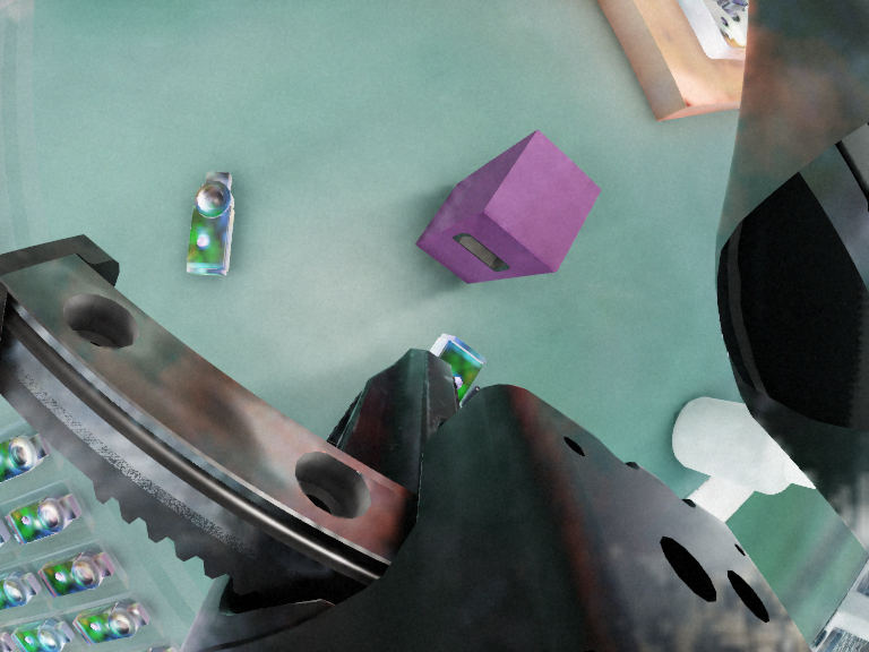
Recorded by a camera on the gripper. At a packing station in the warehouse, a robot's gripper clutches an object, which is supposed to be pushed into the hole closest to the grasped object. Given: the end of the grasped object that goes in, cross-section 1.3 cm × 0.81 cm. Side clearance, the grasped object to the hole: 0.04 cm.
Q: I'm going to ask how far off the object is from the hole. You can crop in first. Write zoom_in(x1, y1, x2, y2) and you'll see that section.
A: zoom_in(400, 240, 600, 440)
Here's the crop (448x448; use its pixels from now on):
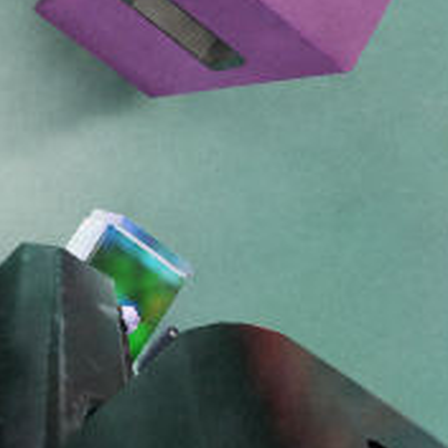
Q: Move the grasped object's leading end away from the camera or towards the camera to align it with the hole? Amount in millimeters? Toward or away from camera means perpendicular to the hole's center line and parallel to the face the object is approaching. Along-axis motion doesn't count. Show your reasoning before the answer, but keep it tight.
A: Leading end at (145, 238), hole at (182, 28)
Gap along the axis ≈ 24.2 mm
Pushed straight in, it lands at (247, 72)
Its miss has a component of 3.0 px away from the camera
Scale that way ≈ 2.78 px/mm
Offset = 3.0 / 2.78 = 1.1 mm
Answer: Towards, 1.1 mm
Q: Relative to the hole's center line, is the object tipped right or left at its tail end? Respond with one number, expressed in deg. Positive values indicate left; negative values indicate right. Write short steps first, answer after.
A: Leading end at (145, 238)
10 mm back along its center line: (99, 309)
If it were straight, that would be at (100, 310)
The difference has a component of 1.0 px left
At about 8.6 px/mm, that's 1.0 / 8.6 = 0.1 mm
Its tail end leans asin(0.1 / 10) = 1° that way, so its leading end points right
Answer: 1
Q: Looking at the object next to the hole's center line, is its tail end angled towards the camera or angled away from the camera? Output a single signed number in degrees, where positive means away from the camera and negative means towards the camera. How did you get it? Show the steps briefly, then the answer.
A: If it were straight, the object would be seen about 81° from end-on
It's seen about 81° from end-on
Its tail end leans 81 - 81 = 0°
Answer: 0
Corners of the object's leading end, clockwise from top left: (92, 206), (121, 213), (198, 271), (166, 261)
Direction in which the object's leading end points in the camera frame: [0.54, -0.83, 0.15]
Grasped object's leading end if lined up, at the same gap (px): (76, 193)
